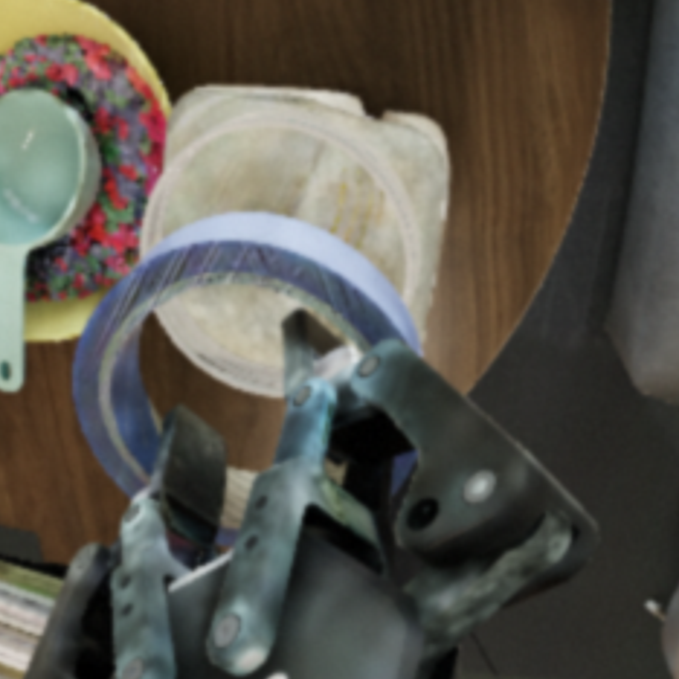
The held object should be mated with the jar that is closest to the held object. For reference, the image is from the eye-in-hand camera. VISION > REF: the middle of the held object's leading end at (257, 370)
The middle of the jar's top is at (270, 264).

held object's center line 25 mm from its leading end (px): (241, 414)
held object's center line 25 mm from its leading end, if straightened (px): (233, 405)
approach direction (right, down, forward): [0.28, -0.20, 0.94]
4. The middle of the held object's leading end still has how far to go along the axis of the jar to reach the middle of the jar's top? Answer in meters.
Unclear at this size: probably 0.007 to 0.029 m. A closer look would help.
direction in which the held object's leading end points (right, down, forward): [0.19, -0.30, 0.94]
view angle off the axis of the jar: 19°
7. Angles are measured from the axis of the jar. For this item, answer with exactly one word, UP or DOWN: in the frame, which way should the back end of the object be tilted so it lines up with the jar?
UP
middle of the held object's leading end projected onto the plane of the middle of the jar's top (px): (267, 355)
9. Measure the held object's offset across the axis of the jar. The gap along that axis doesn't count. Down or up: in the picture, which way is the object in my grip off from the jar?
down
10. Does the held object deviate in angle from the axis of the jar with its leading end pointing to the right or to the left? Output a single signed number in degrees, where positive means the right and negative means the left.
-5
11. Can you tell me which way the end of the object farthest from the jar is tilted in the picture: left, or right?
Right
